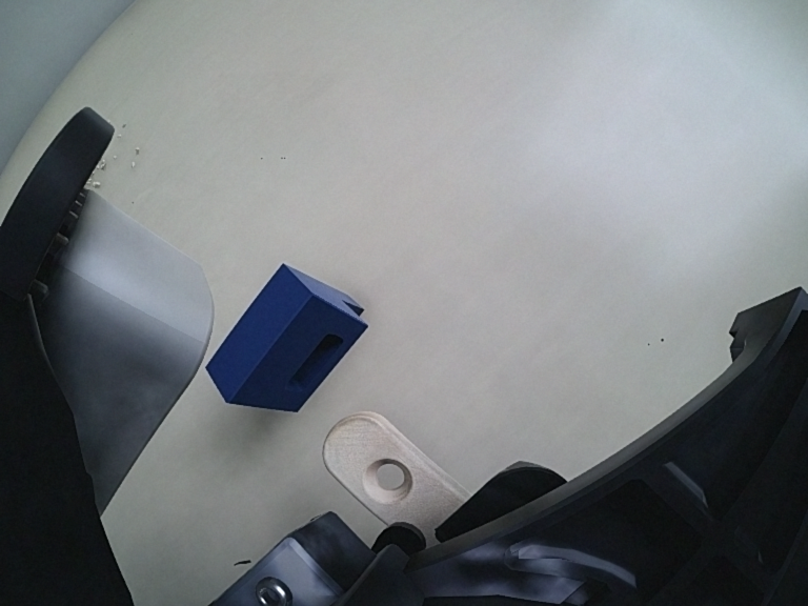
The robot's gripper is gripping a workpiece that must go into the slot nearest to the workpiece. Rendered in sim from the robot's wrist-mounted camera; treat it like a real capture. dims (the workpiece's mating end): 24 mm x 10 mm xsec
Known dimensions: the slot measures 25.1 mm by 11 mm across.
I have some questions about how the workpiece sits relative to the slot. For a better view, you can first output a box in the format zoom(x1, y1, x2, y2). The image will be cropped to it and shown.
zoom(230, 240, 500, 510)
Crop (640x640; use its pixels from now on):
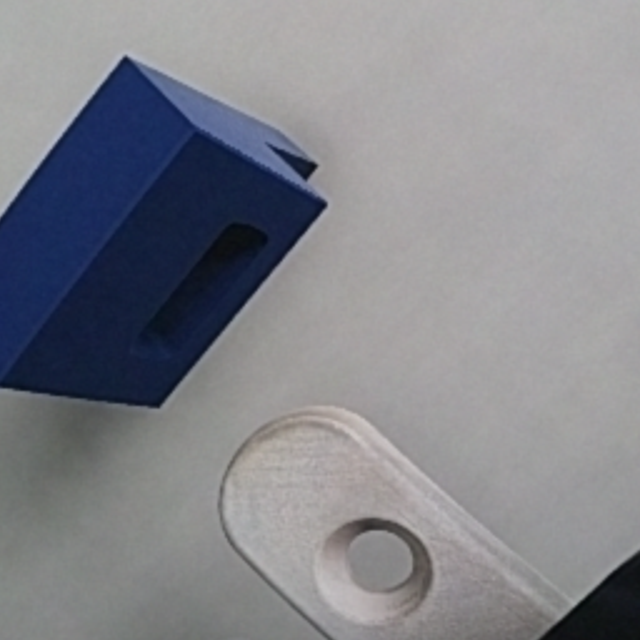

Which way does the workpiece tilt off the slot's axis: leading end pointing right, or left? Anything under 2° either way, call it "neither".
left

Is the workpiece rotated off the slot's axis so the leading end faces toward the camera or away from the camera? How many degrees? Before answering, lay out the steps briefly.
If it were straight, the workpiece would be seen about 68° from end-on
It's seen about 85° from end-on
Its back end leans 85 - 68 = 17° away from the camera, so its leading end points toward the camera
Answer: toward, 17°

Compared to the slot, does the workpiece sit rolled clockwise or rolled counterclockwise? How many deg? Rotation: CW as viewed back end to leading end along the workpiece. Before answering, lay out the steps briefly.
Across its leading end, its midline runs from (219, 468) to (281, 404)
Matched to the slot, that would run from (220, 467) to (281, 404)
So it's rolled about 1° clockwise
Answer: clockwise, 1°

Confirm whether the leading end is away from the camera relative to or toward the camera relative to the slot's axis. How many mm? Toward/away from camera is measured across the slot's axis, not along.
away, 0.7 mm

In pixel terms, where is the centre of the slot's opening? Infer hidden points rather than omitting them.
(199, 294)

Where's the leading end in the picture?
(250, 436)

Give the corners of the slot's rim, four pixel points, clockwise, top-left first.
(233, 218), (273, 236), (168, 362), (123, 354)

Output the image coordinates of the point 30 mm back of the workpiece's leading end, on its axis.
(417, 593)

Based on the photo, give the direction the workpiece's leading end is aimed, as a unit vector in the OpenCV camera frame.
[-0.72, -0.67, 0.17]

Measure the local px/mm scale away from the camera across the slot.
3.6

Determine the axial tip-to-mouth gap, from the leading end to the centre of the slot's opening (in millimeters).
20.9 mm

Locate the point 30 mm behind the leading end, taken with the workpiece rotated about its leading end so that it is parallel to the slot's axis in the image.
(407, 605)

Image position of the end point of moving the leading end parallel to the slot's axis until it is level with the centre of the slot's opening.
(160, 330)
